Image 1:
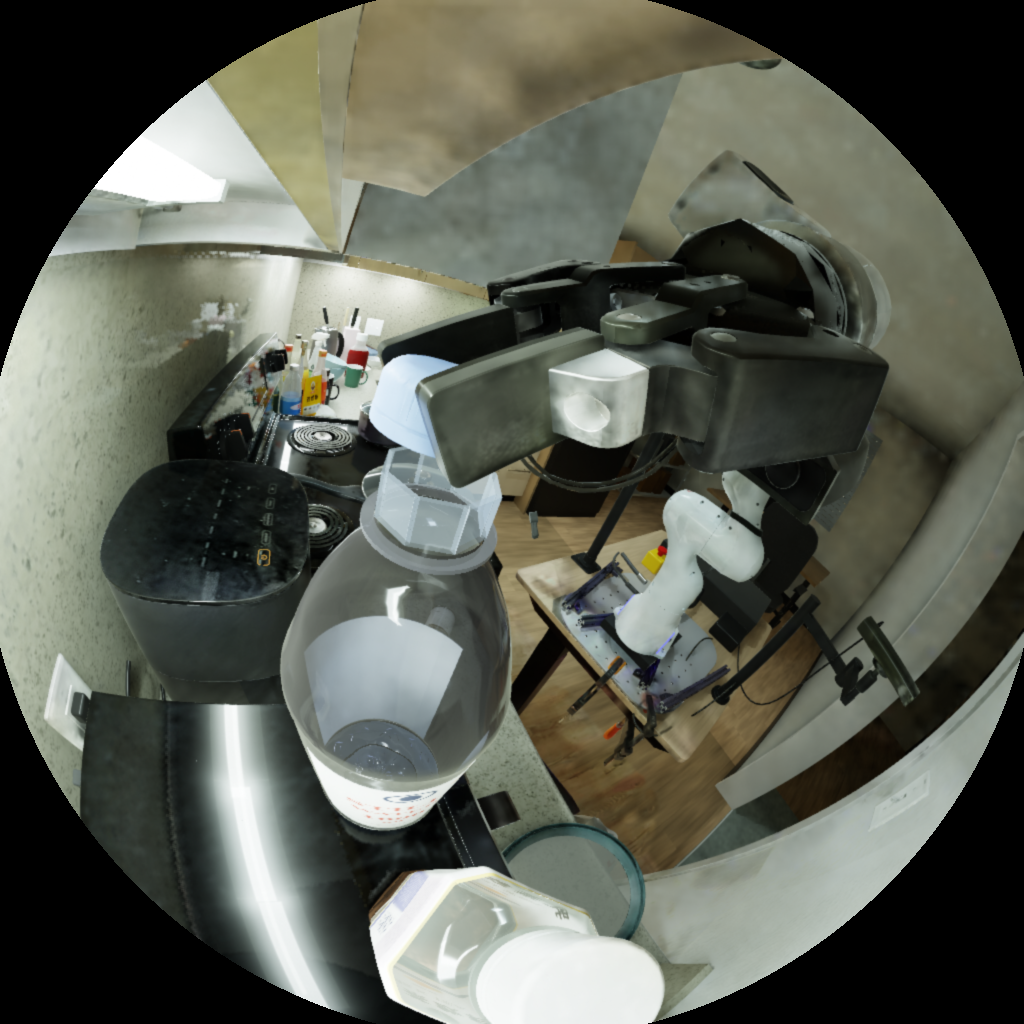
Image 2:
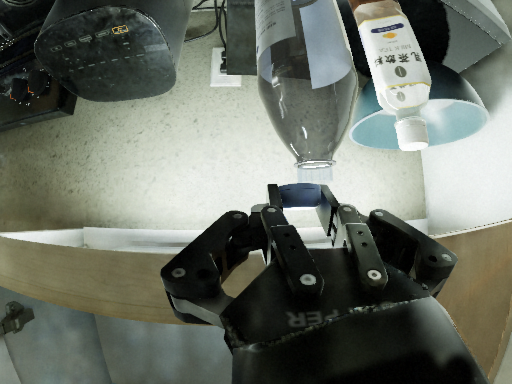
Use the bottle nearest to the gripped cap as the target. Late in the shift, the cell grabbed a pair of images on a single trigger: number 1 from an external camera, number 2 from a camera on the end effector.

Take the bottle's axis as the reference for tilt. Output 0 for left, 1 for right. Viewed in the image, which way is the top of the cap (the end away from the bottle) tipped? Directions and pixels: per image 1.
1

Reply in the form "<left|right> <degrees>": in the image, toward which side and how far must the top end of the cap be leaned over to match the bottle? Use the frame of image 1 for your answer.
left 4

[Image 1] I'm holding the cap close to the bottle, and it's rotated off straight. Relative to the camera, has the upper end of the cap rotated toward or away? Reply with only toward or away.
away

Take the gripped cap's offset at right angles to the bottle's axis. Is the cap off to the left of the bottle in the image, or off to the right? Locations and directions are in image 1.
It's off to the left.

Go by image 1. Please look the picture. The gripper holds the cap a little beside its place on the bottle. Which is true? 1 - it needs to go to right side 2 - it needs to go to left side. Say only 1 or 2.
1

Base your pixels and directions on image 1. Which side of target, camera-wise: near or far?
Far.

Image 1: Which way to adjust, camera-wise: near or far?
Near.

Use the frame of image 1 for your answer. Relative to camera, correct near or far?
Near
